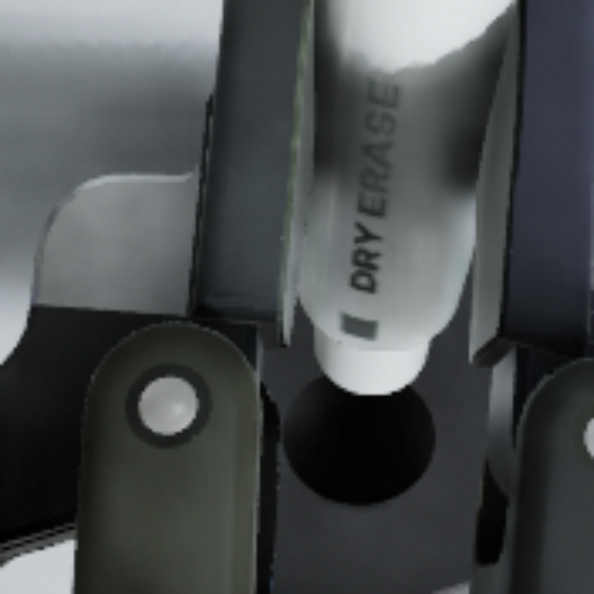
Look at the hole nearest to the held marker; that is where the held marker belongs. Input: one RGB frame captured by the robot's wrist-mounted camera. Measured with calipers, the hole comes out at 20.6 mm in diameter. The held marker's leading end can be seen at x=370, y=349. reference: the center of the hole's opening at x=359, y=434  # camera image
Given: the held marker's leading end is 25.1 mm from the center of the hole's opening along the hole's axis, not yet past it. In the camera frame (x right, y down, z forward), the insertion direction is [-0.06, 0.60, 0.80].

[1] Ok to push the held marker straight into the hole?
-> Not yet. Move the held marker 2 mm away from the camera. Then guide it straight in.
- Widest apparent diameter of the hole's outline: 153 px
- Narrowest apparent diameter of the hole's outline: 137 px
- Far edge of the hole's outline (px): x=364, y=368
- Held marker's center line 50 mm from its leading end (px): x=407, y=52
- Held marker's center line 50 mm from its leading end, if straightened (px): x=397, y=50
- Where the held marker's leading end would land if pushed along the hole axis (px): x=361, y=447
